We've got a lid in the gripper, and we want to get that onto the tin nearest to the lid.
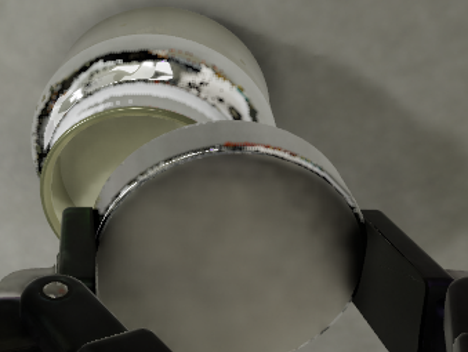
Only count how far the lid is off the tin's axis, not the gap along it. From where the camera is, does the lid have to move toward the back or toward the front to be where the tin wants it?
back
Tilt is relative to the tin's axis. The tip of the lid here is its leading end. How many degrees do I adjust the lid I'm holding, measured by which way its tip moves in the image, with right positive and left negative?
9°
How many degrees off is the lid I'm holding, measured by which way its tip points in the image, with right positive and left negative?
-9°
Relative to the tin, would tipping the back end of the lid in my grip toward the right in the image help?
No
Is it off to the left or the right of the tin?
right
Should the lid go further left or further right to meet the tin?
left
